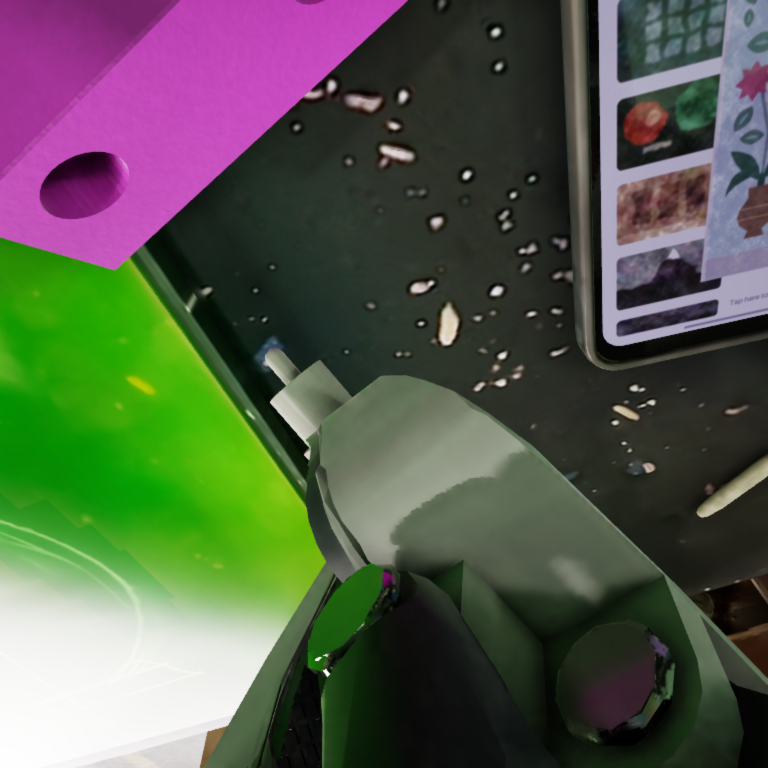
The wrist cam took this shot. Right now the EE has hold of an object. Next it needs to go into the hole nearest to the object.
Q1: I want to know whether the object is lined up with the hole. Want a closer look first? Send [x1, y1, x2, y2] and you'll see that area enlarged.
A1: [0, 90, 440, 530]
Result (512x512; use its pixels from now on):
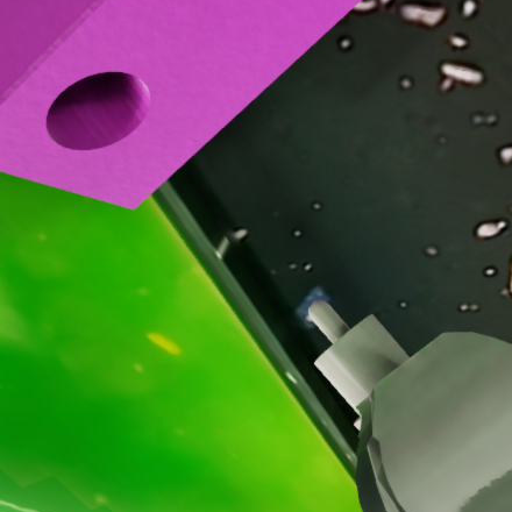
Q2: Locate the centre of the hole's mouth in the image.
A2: (100, 112)
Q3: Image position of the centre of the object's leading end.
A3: (312, 303)
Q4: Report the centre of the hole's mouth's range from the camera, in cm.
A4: 9.7 cm
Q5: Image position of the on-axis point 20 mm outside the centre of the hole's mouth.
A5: (189, 235)
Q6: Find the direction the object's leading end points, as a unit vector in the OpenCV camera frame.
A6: [-0.65, -0.76, -0.04]
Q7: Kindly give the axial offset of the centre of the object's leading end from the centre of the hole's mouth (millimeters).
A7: 34.6
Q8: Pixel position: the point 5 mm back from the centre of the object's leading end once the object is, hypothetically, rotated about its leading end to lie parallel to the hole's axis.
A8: (335, 333)
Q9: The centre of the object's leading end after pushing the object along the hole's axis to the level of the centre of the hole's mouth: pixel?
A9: (162, 101)
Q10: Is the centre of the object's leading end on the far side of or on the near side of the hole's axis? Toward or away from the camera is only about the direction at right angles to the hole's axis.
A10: far side
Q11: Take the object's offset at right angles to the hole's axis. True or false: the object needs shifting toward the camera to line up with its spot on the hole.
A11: True
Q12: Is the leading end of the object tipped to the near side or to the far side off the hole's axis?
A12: near side
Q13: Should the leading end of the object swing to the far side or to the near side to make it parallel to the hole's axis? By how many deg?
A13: 8° to the far side
